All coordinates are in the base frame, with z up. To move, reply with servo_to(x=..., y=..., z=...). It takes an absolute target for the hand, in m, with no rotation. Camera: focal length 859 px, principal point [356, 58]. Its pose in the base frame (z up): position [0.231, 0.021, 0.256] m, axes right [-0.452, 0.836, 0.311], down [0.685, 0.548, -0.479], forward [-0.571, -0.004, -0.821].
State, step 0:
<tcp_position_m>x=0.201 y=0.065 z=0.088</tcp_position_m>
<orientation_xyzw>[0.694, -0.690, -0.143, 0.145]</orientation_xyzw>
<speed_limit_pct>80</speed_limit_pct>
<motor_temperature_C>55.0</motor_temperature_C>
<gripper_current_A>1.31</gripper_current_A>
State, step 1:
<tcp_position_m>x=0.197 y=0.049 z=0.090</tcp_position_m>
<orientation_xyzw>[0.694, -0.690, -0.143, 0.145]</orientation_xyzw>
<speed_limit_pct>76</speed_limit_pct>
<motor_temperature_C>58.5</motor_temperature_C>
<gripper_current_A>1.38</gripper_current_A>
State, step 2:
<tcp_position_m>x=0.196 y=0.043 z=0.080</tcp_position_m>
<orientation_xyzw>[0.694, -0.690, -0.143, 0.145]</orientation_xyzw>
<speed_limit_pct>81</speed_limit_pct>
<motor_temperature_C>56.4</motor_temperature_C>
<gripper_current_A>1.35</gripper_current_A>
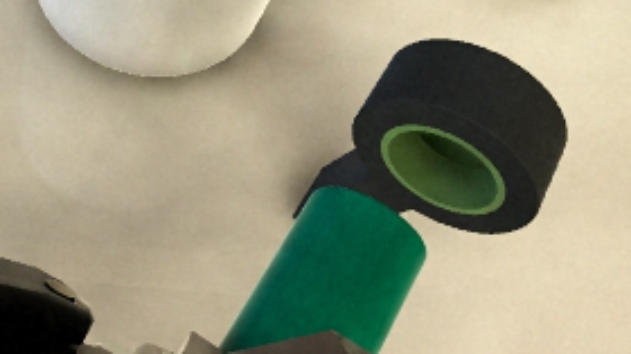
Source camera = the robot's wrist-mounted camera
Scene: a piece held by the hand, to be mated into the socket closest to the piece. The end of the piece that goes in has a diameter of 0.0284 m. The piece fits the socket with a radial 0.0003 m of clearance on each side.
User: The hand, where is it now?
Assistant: x=0.196 y=0.043 z=0.080
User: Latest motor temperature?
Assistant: 56.4 C
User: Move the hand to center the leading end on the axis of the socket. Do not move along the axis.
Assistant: servo_to(x=0.196, y=0.053, z=0.070)
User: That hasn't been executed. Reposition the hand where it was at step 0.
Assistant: servo_to(x=0.201, y=0.065, z=0.088)
